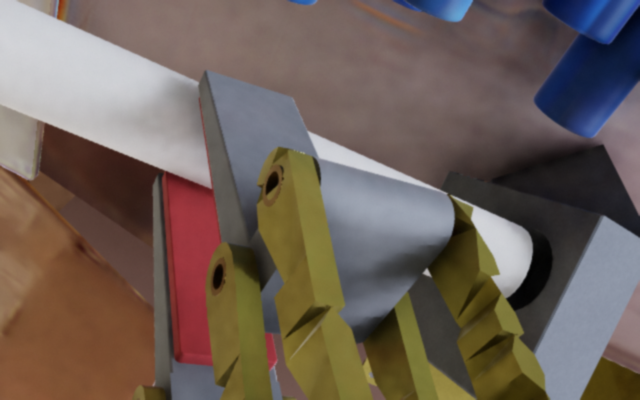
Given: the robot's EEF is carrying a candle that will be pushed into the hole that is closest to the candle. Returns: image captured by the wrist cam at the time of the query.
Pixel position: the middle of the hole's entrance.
(514, 268)
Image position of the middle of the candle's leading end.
(507, 264)
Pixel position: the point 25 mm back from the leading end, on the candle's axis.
(435, 233)
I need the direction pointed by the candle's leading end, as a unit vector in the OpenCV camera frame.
[0.89, 0.37, 0.28]
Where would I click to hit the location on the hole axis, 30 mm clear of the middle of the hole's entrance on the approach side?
(441, 230)
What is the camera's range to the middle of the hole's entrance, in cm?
19.9 cm
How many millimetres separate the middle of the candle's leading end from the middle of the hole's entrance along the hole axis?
2.9 mm
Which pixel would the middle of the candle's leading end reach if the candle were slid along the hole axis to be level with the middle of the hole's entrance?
(513, 267)
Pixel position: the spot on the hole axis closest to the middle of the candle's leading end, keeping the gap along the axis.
(508, 265)
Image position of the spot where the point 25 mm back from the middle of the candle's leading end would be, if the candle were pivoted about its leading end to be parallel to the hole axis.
(445, 232)
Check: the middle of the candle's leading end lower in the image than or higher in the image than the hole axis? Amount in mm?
0.1 mm higher
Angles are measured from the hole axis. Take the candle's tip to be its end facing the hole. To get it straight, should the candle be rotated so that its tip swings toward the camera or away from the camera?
Away from the camera
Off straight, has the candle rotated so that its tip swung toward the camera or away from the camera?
Toward the camera
